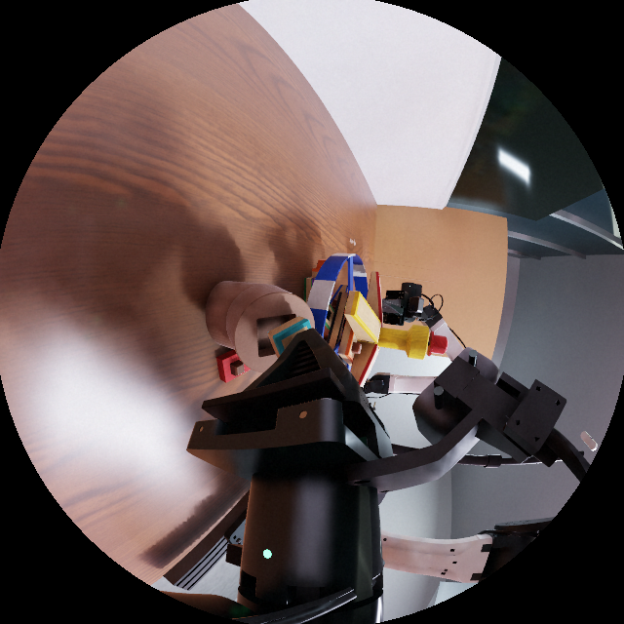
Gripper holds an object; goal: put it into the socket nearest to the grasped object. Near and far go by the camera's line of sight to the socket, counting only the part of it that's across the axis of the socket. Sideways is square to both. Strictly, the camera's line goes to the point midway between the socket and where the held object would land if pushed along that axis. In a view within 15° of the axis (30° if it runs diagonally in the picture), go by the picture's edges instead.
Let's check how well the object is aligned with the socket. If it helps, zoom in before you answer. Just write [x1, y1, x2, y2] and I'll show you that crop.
[230, 290, 330, 390]
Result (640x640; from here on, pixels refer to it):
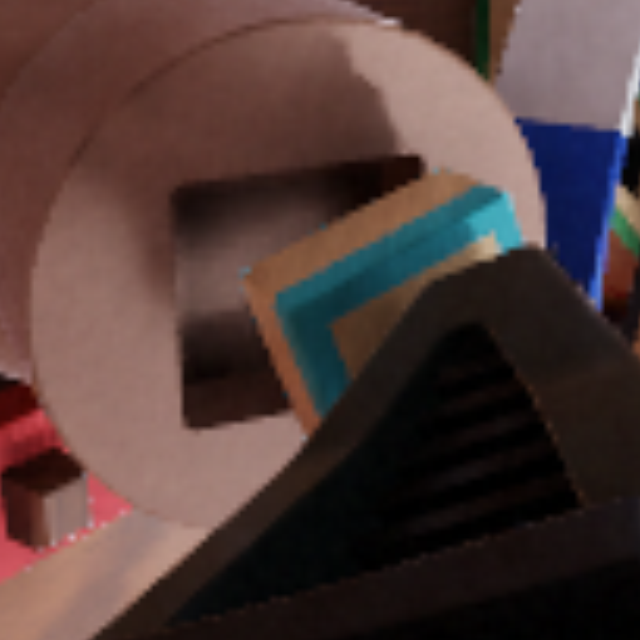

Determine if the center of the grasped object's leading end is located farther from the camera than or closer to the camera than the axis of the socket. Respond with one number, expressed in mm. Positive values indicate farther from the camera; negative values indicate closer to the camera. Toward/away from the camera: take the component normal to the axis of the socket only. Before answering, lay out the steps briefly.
Leading end at (380, 317), socket at (303, 293)
Gap along the axis ≈ 8.2 mm
Pushed straight in, it lands at (353, 294)
Its miss has a component of 37.4 px farther from the camera
Scale that way ≈ 6.28 px/mm
Offset = 37.4 / 6.28 = 6.0 mm
=> 6.0

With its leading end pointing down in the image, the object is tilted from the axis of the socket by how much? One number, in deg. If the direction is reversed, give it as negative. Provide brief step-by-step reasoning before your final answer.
Leading end at (380, 317)
10 mm back along its center line: (417, 342)
If it were straight, that would be at (414, 348)
The difference has a component of 6.8 px up in the image
At about 8.0 px/mm, that's 6.8 / 8.0 = 0.8 mm
Its back end leans asin(0.8 / 10) = 5° that way, so its leading end points down in the image
=> 5

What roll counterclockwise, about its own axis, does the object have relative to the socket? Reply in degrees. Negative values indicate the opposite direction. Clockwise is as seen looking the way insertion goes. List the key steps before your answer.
Across its leading end, its midline runs from (276, 375) to (478, 262)
Matched to the socket, that would run from (268, 340) to (483, 296)
So it's rolled about 18° counterclockwise
=> 18

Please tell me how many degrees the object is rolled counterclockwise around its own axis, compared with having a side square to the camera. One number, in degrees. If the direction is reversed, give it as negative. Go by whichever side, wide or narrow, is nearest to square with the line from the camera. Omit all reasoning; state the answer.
-32
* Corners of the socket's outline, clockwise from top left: (171, 185), (425, 151), (419, 385), (183, 433)
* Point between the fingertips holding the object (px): (552, 336)
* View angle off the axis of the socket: 32°
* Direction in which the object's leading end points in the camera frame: [-0.55, -0.20, 0.81]
